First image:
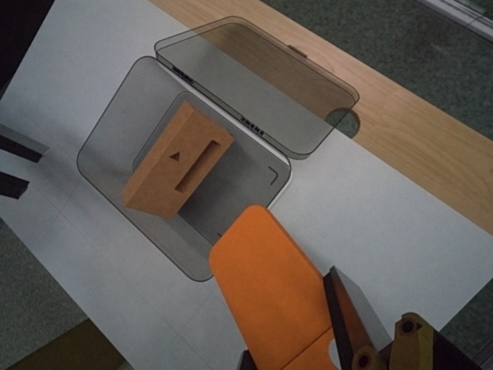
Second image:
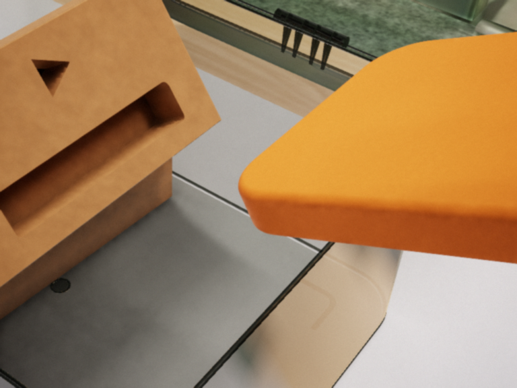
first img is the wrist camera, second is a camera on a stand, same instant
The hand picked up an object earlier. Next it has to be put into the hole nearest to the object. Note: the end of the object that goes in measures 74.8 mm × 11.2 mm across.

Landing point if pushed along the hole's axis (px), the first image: (197, 167)
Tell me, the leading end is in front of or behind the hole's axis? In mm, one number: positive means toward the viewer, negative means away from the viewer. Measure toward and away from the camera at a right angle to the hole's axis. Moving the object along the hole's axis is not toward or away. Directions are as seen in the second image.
-0.4
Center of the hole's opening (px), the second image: (97, 154)
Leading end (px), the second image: (316, 128)
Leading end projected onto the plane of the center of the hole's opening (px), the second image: (98, 154)
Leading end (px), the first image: (232, 228)
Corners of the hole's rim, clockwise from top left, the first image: (212, 139), (222, 145), (184, 193), (173, 189)
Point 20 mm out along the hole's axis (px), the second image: (128, 150)
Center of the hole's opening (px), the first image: (197, 167)
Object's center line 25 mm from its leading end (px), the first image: (245, 249)
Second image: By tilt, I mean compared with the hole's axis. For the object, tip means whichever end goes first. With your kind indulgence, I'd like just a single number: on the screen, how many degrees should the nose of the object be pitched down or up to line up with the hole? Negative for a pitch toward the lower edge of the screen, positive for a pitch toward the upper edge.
-4°
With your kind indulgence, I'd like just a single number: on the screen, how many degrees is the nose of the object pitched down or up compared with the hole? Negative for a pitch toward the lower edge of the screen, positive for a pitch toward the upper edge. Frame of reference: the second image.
+4°
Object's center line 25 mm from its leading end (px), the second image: (396, 128)
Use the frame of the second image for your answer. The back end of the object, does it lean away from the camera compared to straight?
Yes
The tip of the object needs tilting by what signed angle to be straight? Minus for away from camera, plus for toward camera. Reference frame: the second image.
-2°
